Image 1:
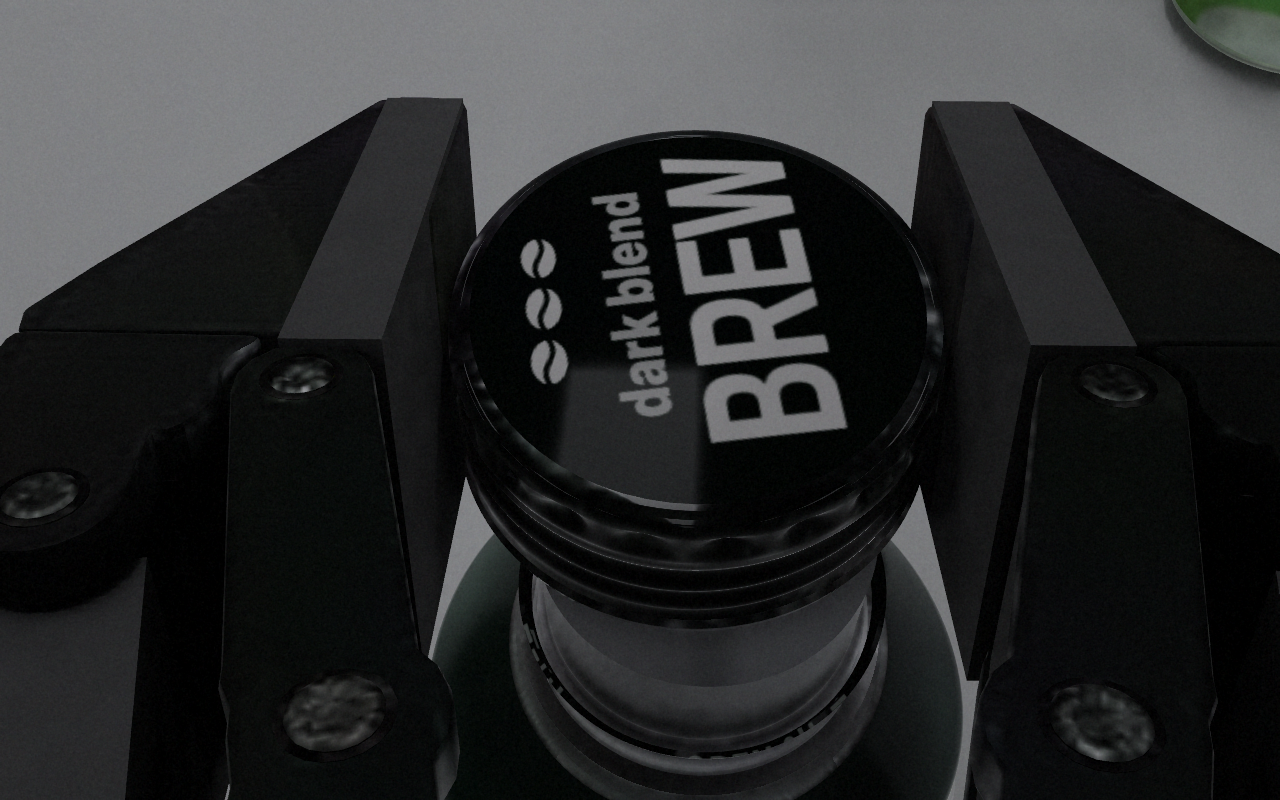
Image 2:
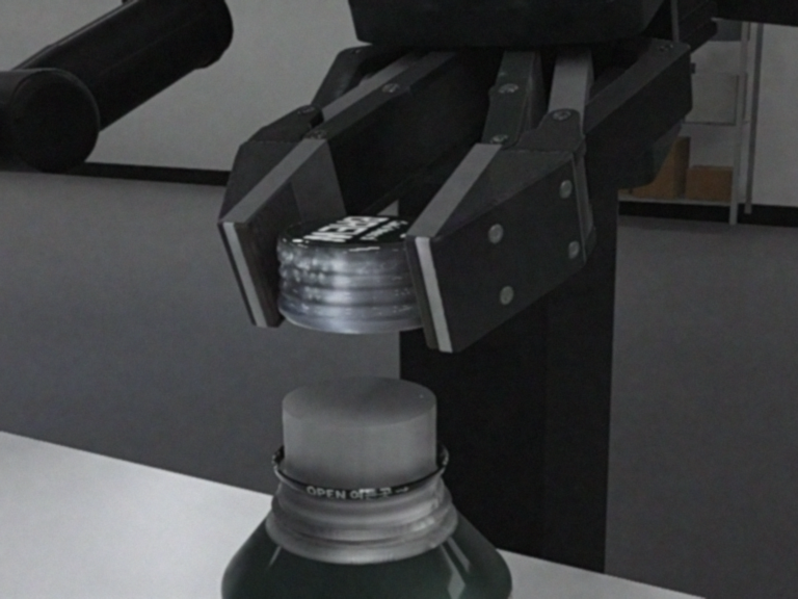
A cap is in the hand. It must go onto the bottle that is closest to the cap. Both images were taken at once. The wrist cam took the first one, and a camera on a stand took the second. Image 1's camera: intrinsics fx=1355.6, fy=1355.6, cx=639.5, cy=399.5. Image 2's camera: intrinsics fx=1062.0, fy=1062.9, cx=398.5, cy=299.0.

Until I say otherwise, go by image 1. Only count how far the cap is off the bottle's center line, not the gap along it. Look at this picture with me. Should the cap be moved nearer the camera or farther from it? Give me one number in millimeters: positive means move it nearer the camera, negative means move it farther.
-2 mm
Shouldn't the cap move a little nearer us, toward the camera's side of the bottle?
No
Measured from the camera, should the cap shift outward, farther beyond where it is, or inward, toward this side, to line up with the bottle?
Outward
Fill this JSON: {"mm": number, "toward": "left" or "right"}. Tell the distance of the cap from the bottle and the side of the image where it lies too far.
{"mm": 2, "toward": "left"}
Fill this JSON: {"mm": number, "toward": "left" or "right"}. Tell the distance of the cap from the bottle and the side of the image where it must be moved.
{"mm": 2, "toward": "right"}
